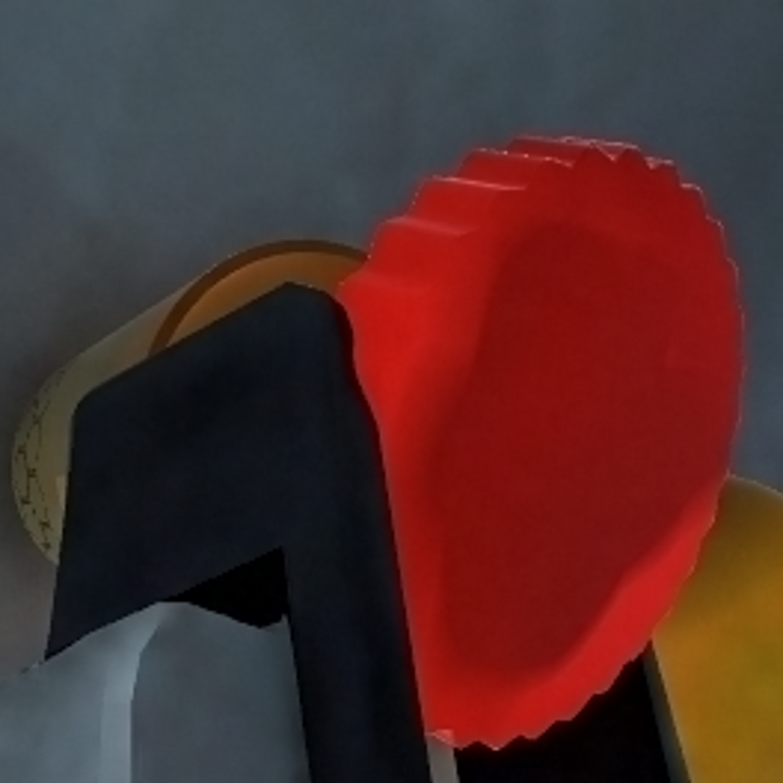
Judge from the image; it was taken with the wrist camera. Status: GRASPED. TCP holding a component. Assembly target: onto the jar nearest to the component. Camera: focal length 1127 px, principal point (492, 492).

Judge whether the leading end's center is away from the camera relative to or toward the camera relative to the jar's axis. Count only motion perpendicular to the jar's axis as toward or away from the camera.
toward

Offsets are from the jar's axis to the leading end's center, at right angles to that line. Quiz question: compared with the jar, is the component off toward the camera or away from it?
Toward it

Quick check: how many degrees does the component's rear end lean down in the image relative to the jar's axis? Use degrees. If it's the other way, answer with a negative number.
19

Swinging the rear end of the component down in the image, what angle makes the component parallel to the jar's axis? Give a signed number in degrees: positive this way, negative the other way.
-19

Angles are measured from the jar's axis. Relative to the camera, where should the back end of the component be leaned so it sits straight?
Toward the camera

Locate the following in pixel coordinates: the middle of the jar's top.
(334, 445)

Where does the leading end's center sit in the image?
(513, 441)

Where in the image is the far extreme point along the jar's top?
(492, 427)

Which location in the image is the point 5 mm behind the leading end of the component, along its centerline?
(559, 455)

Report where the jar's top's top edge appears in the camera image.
(308, 236)

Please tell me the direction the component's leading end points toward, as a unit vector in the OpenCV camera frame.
[-0.74, -0.27, 0.62]

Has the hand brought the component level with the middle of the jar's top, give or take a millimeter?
no

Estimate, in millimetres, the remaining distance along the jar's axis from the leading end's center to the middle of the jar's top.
32 mm

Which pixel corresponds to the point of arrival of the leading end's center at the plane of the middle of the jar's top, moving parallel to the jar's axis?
(316, 462)

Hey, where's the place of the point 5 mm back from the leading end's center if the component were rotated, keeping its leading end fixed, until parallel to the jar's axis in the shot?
(553, 436)

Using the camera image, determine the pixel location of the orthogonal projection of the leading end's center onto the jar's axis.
(533, 419)
